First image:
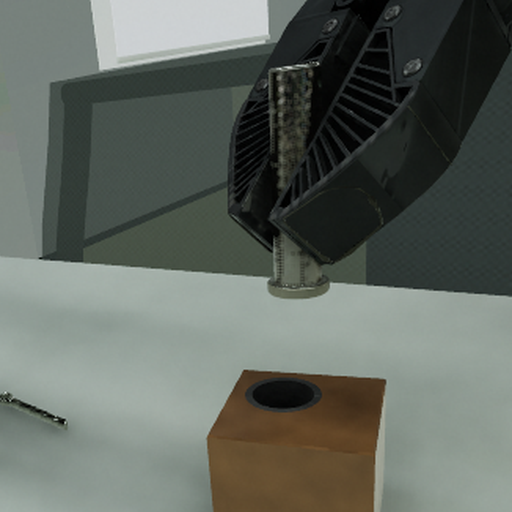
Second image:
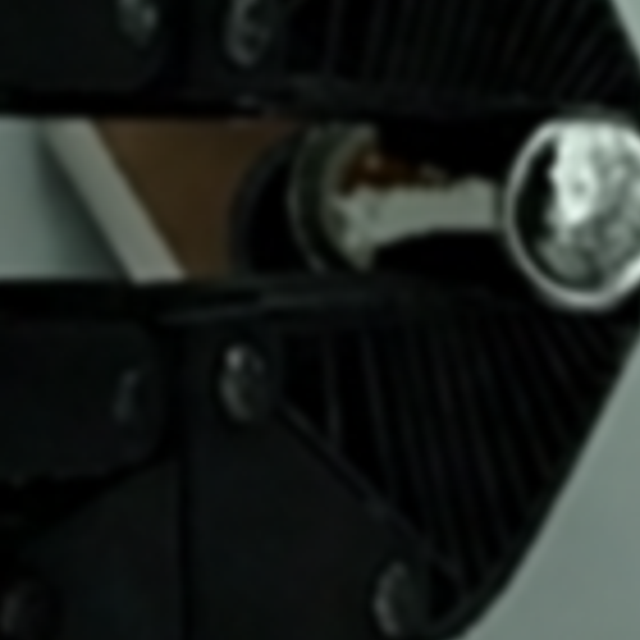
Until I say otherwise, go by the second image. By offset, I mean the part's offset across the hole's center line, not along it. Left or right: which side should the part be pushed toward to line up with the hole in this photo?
right
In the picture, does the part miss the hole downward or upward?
It misses upward in the picture.
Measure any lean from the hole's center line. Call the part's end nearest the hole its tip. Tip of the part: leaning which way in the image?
Right
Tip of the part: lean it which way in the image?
Left
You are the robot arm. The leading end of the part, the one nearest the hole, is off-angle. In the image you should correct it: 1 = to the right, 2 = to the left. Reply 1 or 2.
2
